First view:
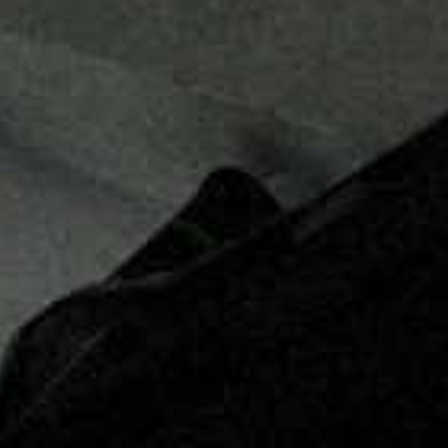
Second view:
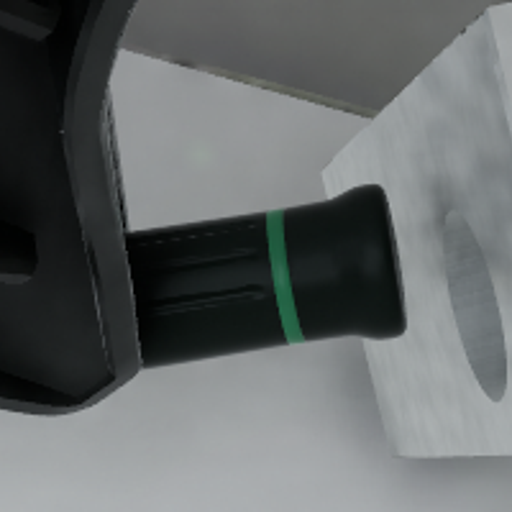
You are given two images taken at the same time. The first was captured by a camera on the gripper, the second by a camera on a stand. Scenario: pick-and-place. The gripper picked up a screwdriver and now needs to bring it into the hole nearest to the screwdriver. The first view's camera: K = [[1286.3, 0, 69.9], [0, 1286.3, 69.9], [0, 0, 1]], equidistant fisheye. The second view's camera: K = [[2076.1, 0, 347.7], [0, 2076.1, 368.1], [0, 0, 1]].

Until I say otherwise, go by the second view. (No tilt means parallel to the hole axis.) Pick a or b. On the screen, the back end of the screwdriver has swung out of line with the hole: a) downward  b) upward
b

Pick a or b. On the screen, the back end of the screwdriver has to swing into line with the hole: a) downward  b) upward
a

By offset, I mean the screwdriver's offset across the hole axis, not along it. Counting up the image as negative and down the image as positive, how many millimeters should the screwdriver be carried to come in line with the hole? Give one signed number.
+7.5 mm

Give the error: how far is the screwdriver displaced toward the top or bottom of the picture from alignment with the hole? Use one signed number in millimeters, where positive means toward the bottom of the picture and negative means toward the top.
-7.5 mm

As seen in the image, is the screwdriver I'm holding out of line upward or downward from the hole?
upward

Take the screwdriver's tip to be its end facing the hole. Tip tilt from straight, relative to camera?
13° toward the camera.

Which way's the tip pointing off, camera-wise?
Toward the camera.

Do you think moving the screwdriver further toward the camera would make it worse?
No

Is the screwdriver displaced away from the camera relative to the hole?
Yes

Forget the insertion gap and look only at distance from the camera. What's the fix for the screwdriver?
Move it toward the camera.
